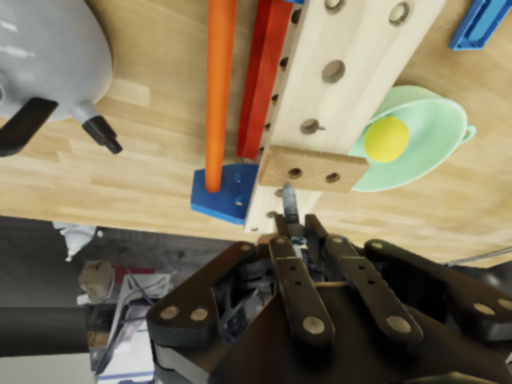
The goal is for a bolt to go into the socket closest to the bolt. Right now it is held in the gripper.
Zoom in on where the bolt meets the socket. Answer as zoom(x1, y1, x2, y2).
zoom(230, 140, 330, 240)
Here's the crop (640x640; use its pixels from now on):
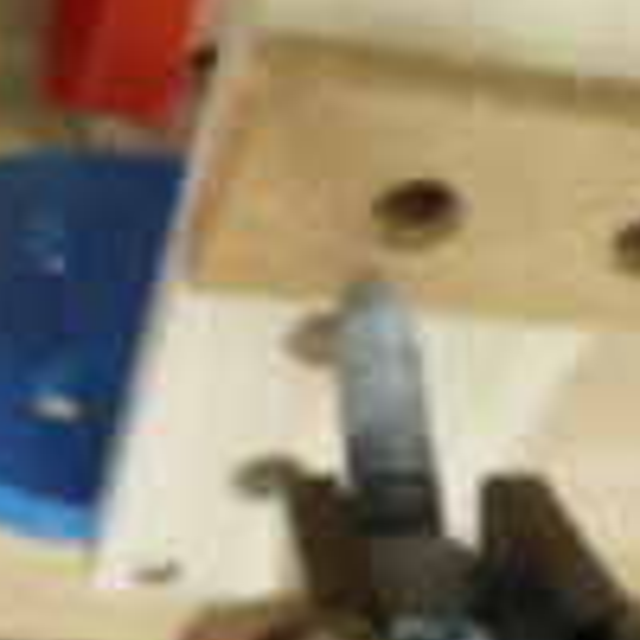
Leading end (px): (368, 290)
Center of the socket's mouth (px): (414, 217)
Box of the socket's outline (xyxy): [364, 182, 463, 250]
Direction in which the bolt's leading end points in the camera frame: [-0.01, -0.79, 0.62]
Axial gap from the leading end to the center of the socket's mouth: 0.008 m
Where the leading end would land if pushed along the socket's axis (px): (359, 247)

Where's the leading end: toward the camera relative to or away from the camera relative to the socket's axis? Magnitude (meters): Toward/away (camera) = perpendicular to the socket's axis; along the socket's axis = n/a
Away, 0.004 m

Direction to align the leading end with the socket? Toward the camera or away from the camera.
Toward

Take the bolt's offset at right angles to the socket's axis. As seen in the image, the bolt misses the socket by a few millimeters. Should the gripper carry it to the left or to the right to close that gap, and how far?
To the right, 8 mm

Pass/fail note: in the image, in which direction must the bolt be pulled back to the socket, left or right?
Right

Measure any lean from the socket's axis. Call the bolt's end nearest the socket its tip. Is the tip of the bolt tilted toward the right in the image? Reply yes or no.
yes

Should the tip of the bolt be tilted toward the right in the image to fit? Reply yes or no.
no
